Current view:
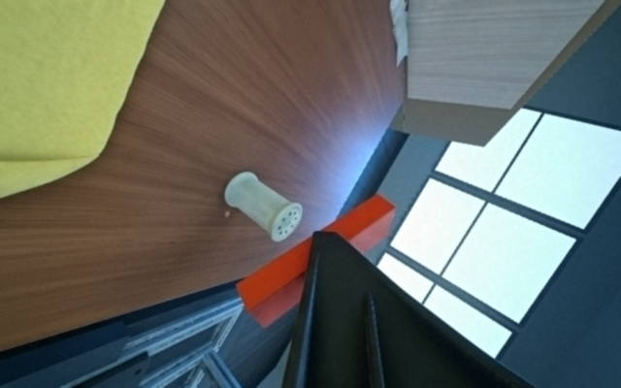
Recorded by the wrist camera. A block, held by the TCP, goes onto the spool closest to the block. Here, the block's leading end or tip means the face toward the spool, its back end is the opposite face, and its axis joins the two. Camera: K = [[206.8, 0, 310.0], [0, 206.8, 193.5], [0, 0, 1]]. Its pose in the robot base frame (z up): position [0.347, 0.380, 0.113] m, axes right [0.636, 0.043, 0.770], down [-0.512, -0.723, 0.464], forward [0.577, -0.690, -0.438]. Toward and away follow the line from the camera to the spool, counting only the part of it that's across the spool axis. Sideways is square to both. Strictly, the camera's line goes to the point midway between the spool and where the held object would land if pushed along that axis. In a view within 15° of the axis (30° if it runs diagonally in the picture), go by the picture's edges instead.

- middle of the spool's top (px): (288, 223)
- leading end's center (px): (318, 246)
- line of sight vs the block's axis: 64 deg
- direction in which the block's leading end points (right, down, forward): [-0.56, -0.55, 0.61]
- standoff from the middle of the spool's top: 29.1 mm
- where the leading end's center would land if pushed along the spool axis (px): (281, 219)

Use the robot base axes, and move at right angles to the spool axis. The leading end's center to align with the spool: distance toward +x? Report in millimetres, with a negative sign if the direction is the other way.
6.0

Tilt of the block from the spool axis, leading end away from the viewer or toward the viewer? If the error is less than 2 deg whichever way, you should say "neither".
away

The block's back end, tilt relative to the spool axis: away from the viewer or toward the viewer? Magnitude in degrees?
10 deg toward

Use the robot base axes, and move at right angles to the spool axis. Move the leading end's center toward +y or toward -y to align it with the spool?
-y

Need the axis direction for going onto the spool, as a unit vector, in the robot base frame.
[0.00, 0.00, -1.00]

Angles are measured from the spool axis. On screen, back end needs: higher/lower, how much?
Higher, 13°

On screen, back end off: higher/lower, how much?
Lower, 13°

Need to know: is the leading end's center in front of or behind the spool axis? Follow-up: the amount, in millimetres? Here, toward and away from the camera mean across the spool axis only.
11.3 mm in front

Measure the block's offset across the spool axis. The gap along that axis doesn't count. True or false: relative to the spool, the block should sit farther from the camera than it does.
True

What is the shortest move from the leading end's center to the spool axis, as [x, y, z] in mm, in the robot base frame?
[6.0, -9.6, 0.0]
